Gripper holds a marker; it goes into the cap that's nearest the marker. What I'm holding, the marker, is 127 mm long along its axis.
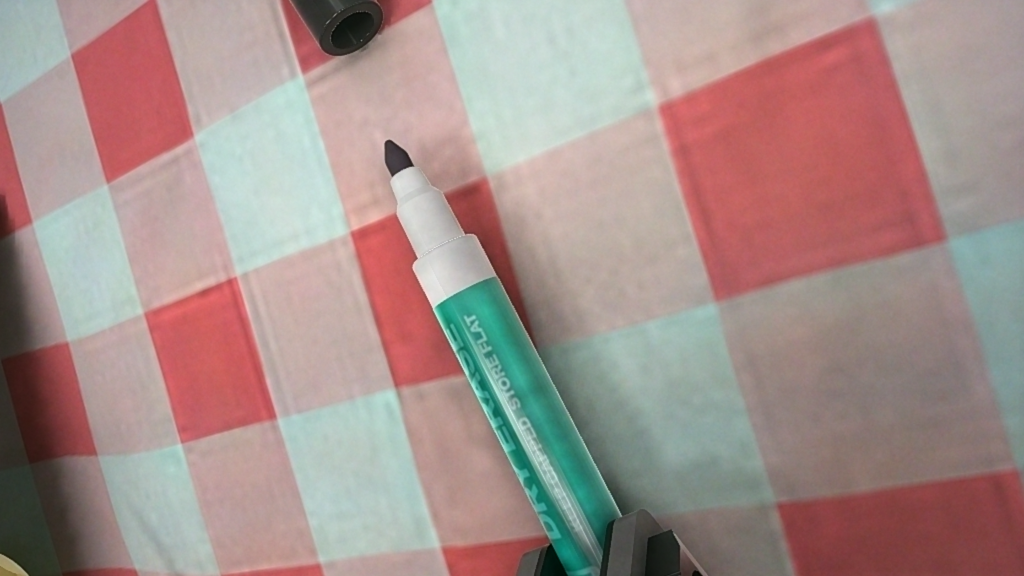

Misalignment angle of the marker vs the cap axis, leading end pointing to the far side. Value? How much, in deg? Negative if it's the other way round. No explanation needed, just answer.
-4
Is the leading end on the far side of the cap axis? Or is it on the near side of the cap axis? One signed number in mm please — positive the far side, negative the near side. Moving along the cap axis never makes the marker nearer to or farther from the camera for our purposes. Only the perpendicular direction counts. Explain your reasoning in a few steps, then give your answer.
Leading end at (387, 140), cap at (352, 30)
Gap along the axis ≈ 28.7 mm
Pushed straight in, it lands at (316, 38)
Its miss has a component of 14.3 px to the near side
Scale that way ≈ 2.66 px/mm
Offset = 14.3 / 2.66 = 5.4 mm
Answer: -5.4
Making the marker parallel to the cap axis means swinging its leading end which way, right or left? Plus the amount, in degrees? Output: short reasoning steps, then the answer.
Leading end at (387, 140)
50 mm back along its center line: (496, 353)
If it were straight, that would be at (522, 335)
The difference has a component of 32.0 px left
At about 4.98 px/mm, that's 32.0 / 4.98 = 6.4 mm
Its tail end leans asin(6.4 / 50) = 7° that way, so its leading end points right
Answer: 7 degrees left
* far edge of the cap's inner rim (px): (360, 42)
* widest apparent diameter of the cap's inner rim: 49 px
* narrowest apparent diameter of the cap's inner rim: 28 px
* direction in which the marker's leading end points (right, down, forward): [-0.46, -0.88, 0.10]
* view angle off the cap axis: 58 degrees
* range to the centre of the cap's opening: 17.9 cm
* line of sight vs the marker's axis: 70 degrees
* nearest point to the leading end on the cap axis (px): (422, 129)
